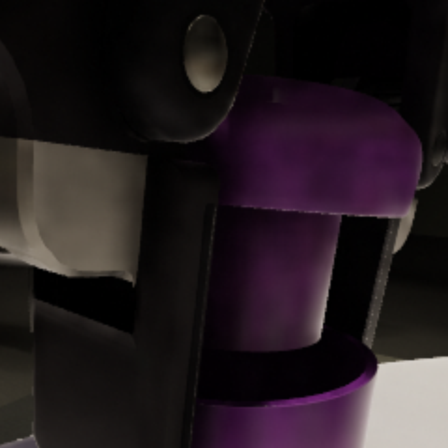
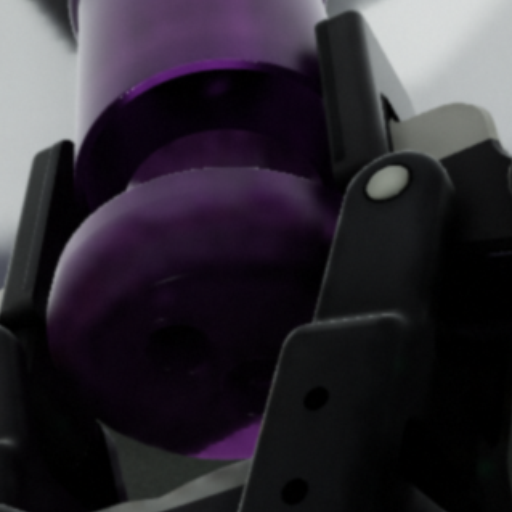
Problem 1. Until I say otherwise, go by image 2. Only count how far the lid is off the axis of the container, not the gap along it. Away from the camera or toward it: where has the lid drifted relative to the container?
Away from it

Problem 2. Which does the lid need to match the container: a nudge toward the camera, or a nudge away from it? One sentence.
It needs a nudge toward the camera.

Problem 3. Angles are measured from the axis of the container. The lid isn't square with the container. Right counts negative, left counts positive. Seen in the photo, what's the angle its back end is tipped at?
4°

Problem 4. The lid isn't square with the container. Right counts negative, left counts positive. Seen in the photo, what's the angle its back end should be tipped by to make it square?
-4°
